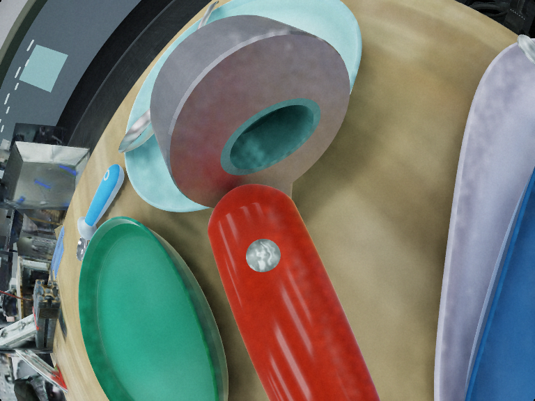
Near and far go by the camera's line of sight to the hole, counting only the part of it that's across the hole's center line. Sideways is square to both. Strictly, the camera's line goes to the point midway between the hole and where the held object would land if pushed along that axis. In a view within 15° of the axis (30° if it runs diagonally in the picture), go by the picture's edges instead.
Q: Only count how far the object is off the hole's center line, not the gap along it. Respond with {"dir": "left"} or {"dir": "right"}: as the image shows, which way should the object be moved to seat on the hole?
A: {"dir": "right"}
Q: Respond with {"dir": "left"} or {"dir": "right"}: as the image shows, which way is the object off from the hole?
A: {"dir": "left"}
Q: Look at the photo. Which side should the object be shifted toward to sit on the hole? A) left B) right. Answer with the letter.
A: B
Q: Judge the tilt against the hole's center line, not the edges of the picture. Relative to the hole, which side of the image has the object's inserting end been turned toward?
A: Right
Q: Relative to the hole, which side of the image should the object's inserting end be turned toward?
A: Left
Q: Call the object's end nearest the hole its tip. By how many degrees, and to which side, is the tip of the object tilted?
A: 11° to the right
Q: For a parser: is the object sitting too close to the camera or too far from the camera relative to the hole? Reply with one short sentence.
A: It is too far from the camera.
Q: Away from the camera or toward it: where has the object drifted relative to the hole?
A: Away from it
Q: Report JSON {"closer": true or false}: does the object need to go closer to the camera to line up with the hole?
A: {"closer": true}
